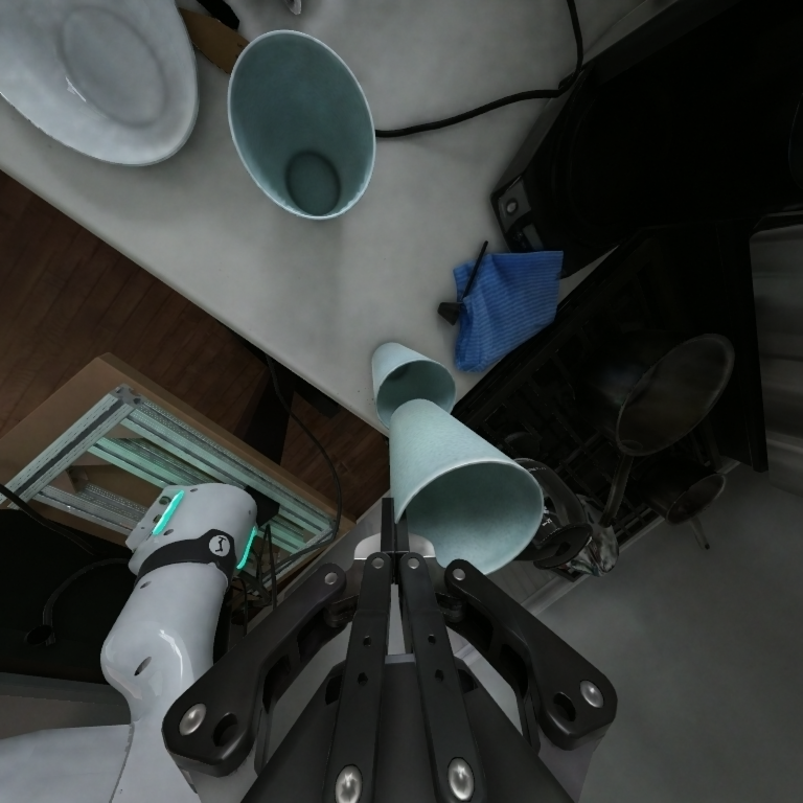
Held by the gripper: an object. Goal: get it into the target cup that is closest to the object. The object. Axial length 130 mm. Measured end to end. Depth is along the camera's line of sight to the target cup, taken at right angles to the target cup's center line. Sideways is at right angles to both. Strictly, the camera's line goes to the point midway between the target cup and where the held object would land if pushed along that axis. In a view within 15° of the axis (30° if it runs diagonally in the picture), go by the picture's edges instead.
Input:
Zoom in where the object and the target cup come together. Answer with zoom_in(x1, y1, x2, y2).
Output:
zoom_in(260, 320, 590, 650)
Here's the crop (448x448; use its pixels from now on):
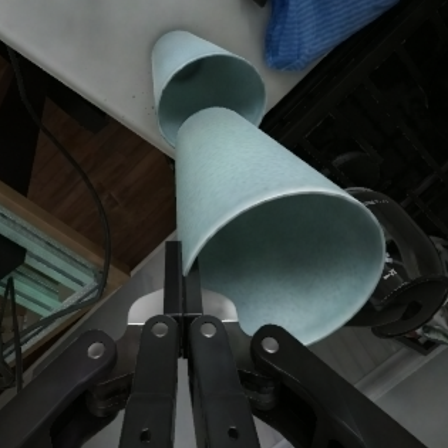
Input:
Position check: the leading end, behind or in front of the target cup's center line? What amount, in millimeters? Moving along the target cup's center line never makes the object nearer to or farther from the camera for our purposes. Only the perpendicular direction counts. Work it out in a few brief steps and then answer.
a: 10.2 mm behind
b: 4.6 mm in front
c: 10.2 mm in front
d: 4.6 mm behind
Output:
Leading end at (212, 141), target cup at (213, 109)
Gap along the axis ≈ 21.1 mm
Pushed straight in, it lands at (204, 127)
Its miss has a component of 11.0 px away from the viewer
Scale that way ≈ 1.08 px/mm
Offset = 11.0 / 1.08 = 10.2 mm
So: a
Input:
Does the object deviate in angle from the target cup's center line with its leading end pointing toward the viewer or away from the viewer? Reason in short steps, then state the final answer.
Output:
If it were straight, the object would be seen about 36° from end-on
It's seen about 30° from end-on
Its rear end leans 36 - 30 = 6° toward the viewer, so its leading end points away from the viewer
So: Away
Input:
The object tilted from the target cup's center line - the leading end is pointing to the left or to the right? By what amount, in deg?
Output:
1° right
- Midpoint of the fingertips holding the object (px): (180, 257)
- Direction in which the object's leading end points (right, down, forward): [-0.18, -0.37, 0.91]
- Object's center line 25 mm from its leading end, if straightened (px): (223, 160)
